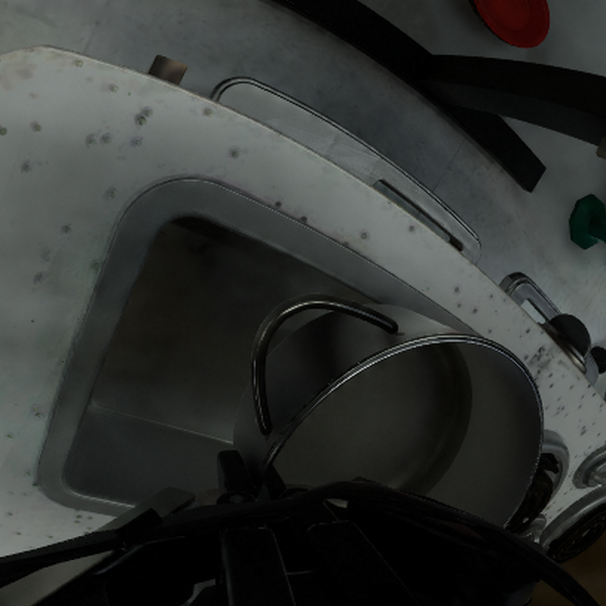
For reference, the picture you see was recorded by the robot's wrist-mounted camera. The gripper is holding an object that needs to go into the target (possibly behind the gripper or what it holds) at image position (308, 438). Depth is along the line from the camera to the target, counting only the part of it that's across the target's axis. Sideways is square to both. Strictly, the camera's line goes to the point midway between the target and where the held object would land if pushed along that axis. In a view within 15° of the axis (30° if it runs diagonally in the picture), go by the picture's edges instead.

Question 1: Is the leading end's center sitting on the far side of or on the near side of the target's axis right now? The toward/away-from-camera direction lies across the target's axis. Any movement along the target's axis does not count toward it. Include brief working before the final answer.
Leading end at (351, 420), target at (308, 438)
Gap along the axis ≈ 16.8 mm
Pushed straight in, it lands at (339, 398)
Its miss has a component of 22.1 px to the near side
Scale that way ≈ 1.38 px/mm
Offset = 22.1 / 1.38 = 16.0 mm
=> near side

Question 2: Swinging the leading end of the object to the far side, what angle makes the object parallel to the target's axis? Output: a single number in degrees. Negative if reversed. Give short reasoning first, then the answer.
If it were straight, the object would be seen about 48° from end-on
It's seen about 39° from end-on
Its tail end leans 48 - 39 = 9° to the near side, so its leading end points to the far side
=> -9

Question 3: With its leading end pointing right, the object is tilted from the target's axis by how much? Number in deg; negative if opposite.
-6

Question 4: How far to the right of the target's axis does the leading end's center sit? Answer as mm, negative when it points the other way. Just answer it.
23.3
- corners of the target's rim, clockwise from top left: (168, 204), (516, 393), (363, 549), (56, 491)
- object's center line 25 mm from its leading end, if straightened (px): (371, 458)
